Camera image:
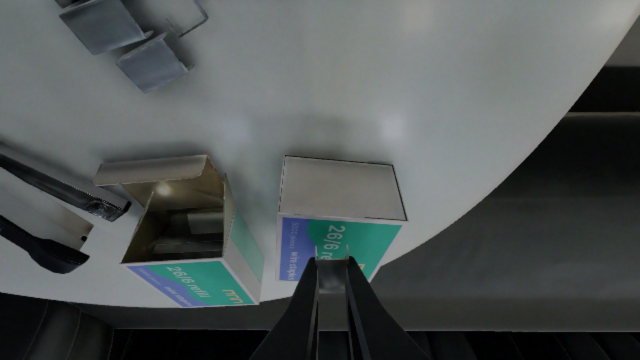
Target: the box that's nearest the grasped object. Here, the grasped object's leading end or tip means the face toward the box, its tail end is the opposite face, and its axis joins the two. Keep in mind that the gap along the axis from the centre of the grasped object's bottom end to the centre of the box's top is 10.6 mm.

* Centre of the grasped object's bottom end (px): [331, 264]
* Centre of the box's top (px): [331, 256]
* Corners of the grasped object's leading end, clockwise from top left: [315, 245], [347, 244], [345, 279], [317, 280]
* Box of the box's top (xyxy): [274, 213, 410, 286]
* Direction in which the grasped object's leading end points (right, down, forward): [-0.01, -0.72, 0.70]
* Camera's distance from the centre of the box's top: 13.9 cm
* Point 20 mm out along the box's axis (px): [333, 299]
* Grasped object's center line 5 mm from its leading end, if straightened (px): [331, 275]
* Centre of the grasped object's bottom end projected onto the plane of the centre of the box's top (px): [330, 241]

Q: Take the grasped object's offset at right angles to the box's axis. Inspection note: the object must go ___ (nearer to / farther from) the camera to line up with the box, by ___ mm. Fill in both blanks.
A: Farther from, 14.4 mm

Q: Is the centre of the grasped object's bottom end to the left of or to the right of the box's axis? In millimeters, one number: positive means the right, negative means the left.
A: -0.2

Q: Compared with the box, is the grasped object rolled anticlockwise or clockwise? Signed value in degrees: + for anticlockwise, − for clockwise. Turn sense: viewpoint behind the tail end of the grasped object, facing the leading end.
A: 9.2

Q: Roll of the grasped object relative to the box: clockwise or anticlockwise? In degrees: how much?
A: Anticlockwise, 9.2°

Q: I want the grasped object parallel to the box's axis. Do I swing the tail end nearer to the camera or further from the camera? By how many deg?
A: Further, 1.8°

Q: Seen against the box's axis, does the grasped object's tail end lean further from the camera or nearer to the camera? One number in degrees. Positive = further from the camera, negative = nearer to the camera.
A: -1.8

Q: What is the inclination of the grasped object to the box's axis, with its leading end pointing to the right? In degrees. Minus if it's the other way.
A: -0.4

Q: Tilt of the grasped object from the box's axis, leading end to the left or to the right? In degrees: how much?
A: Left, 0.4°
